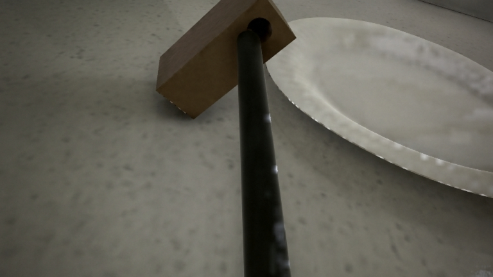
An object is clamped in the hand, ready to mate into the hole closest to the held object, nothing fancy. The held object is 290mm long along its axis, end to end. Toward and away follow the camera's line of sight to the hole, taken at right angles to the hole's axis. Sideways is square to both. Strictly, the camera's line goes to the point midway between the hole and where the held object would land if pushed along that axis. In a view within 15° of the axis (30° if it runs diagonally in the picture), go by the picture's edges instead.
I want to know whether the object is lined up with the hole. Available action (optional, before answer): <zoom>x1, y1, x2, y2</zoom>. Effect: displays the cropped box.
<zoom>190, 0, 300, 110</zoom>
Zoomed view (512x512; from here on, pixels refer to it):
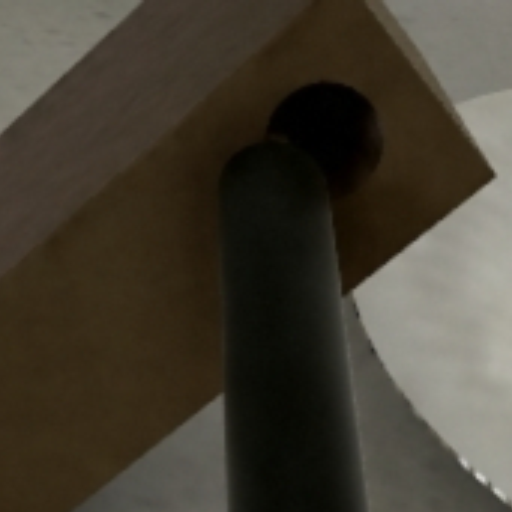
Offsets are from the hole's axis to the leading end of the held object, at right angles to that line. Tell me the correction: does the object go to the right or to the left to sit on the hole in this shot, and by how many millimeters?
To the right, 5.8 millimeters
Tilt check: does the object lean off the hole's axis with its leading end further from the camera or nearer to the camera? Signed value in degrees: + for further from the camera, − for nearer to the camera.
-2
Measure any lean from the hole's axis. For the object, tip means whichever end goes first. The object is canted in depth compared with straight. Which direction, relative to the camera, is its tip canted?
Toward the camera
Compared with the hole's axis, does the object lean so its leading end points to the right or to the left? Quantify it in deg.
8° right
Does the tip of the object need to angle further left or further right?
Further left
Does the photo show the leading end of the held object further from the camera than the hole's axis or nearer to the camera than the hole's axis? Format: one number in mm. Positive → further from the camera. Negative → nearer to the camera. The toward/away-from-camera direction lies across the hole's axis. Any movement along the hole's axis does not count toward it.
0.8
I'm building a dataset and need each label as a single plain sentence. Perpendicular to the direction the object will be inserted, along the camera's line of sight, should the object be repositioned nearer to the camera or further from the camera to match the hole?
It should be repositioned nearer to the camera.
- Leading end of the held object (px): (272, 190)
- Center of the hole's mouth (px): (324, 143)
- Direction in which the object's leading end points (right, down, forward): [-0.03, -0.72, 0.69]
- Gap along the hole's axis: 2.9 mm
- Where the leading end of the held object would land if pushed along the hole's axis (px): (267, 177)
